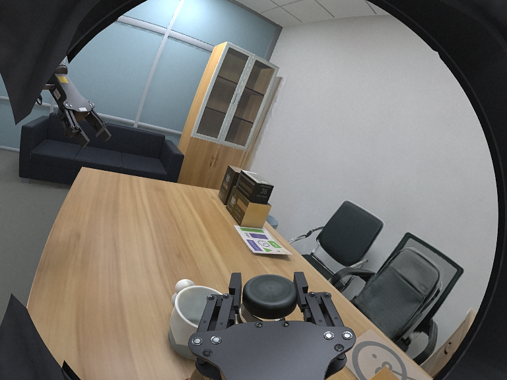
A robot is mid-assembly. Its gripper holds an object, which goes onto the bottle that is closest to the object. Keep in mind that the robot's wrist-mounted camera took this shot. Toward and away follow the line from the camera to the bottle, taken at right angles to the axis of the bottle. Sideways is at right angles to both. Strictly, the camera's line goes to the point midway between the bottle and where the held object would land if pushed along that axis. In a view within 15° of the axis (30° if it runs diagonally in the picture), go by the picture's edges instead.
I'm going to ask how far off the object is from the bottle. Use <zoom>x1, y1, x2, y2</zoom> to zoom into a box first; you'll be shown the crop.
<zoom>210, 250, 310, 350</zoom>
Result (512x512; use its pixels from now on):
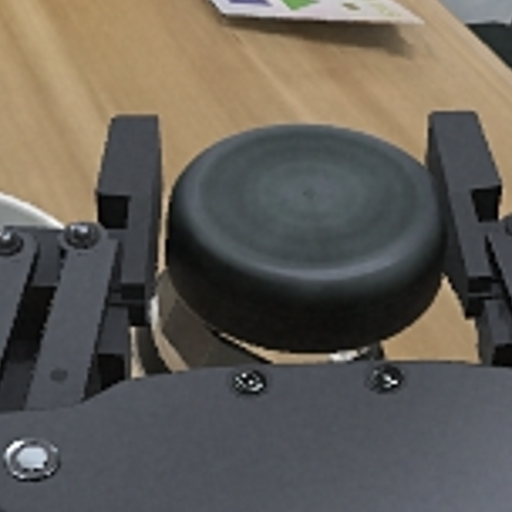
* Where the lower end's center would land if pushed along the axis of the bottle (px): [283, 296]
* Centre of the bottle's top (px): [284, 289]
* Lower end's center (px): [304, 258]
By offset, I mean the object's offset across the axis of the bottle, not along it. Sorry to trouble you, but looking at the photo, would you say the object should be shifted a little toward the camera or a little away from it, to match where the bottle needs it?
away
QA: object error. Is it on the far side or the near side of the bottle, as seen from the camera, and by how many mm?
Near side, 1.8 mm
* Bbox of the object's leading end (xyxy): [165, 176, 444, 356]
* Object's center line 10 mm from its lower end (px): [309, 208]
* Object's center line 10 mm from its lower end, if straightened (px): [331, 212]
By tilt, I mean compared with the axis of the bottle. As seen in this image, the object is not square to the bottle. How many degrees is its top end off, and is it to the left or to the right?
18 degrees, to the left
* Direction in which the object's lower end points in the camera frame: [-0.03, 0.97, 0.25]
